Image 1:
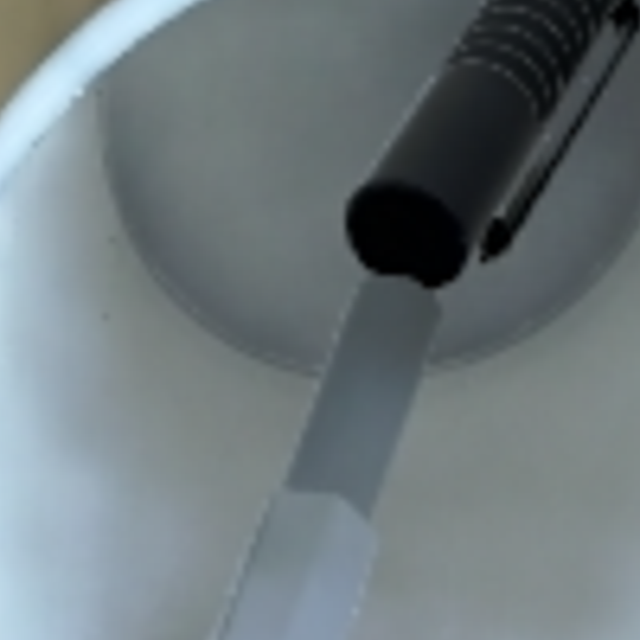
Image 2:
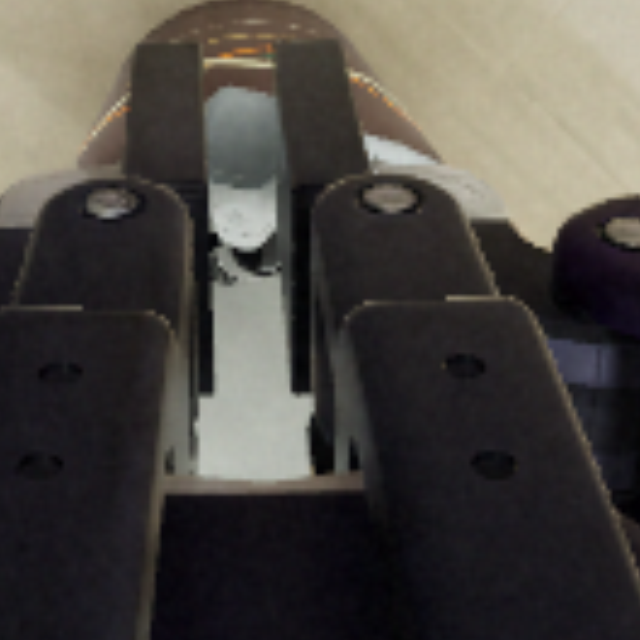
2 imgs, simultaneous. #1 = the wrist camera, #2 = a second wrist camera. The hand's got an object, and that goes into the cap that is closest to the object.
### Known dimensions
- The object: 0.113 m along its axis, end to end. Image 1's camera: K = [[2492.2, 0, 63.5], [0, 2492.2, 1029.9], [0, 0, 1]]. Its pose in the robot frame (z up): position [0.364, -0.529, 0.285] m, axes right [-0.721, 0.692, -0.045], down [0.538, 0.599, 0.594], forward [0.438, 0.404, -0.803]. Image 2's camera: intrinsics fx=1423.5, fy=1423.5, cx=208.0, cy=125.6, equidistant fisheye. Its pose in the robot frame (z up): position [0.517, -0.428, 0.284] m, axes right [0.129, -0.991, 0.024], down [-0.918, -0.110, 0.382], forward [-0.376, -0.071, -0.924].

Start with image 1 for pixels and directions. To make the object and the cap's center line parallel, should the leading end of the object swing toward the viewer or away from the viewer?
away

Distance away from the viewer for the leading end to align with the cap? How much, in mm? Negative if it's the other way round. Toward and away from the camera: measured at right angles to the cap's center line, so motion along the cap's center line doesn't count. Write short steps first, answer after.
Leading end at (395, 310), cap at (404, 237)
Gap along the axis ≈ 4.5 mm
Pushed straight in, it lands at (414, 280)
Its miss has a component of 31.1 px away from the viewer
Scale that way ≈ 8.17 px/mm
Offset = 31.1 / 8.17 = 3.8 mm
Answer: -3.8

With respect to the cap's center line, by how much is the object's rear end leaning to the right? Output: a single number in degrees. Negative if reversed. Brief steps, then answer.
Leading end at (395, 310)
30 mm back along its center line: (306, 558)
If it were straight, that would be at (262, 526)
The difference has a component of 54.5 px to the right
At about 11.41 px/mm, that's 54.5 / 11.41 = 4.8 mm
Its rear end leans asin(4.8 / 30) = 9° that way, so its leading end points to the left
Answer: 9
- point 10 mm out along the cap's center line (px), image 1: (361, 305)
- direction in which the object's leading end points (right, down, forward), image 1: [0.32, -0.85, 0.42]
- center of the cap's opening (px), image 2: (263, 242)
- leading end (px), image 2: (246, 224)
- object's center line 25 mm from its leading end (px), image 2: (245, 212)
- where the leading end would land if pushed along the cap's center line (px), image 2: (242, 226)
